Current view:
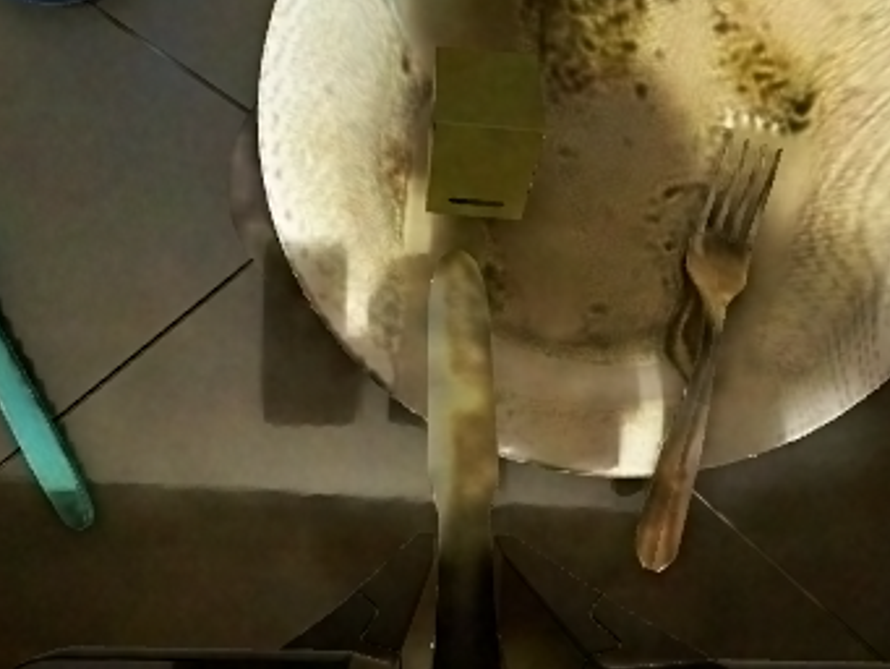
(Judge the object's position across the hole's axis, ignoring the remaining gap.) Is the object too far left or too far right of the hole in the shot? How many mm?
Left, 6 mm

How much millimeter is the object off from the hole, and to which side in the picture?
6 mm to the left

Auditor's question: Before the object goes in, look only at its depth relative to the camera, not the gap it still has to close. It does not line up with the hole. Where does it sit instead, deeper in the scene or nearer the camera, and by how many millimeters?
Nearer the camera, 2 mm

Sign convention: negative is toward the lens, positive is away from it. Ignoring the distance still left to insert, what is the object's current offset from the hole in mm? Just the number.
-2

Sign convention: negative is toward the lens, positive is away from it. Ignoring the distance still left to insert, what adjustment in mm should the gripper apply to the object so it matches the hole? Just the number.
2
